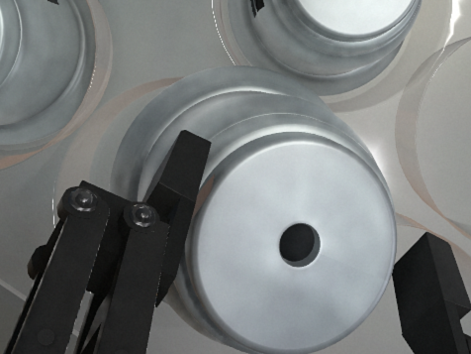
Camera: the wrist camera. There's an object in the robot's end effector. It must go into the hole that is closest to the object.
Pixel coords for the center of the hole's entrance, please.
(183, 201)
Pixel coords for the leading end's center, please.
(238, 188)
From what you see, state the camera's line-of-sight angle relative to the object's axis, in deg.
13.2°
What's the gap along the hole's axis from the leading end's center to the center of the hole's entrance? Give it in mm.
Can't tell exactly from nearly end-on: roughly 14 to 38 mm. A look from the side would help.
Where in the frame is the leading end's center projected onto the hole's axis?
(177, 212)
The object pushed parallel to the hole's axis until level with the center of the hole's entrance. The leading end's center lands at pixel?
(238, 179)
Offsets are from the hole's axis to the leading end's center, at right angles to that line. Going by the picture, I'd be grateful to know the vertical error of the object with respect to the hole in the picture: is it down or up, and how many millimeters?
Up, 8.3 mm
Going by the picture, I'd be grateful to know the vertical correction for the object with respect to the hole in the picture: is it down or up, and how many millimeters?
Down, 8.3 mm
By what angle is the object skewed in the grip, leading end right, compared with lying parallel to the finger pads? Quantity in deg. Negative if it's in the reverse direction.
0.3
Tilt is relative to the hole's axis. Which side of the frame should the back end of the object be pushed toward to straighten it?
Left
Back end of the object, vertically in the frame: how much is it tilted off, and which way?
1.8°, up
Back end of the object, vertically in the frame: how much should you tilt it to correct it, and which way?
1.8°, down
